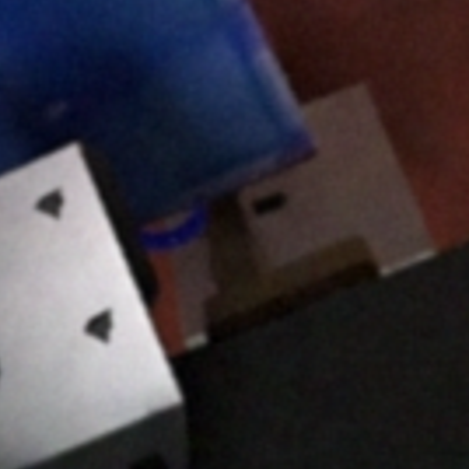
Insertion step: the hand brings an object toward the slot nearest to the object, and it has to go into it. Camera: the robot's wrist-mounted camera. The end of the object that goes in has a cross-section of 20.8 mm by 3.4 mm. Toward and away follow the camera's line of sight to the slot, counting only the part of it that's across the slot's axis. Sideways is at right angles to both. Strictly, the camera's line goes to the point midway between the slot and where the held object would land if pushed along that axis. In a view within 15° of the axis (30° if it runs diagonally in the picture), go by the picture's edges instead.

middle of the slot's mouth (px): (238, 215)
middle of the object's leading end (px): (179, 242)
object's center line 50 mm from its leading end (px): (82, 97)
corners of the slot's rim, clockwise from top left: (195, 223), (278, 192), (282, 207), (198, 238)
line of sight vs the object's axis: 39.1°
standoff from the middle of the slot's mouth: 17.2 mm
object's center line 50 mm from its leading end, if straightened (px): (84, 102)
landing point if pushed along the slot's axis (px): (206, 281)
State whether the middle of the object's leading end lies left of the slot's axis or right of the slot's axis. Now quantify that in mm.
left, 14.6 mm
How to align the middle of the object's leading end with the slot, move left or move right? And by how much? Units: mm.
right, 14.6 mm
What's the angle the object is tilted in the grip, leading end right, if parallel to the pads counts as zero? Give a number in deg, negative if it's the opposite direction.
-2.0
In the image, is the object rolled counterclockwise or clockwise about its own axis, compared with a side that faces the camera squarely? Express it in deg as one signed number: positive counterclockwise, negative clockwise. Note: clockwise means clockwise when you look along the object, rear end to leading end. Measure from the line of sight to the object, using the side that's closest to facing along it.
-19.0
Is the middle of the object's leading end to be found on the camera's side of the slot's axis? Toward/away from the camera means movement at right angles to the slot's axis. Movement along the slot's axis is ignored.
yes
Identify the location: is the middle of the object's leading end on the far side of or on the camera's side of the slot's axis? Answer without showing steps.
camera's side
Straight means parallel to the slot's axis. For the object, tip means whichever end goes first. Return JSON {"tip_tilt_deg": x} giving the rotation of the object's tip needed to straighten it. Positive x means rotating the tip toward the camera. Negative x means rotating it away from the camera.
{"tip_tilt_deg": -1.6}
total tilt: 1.6°
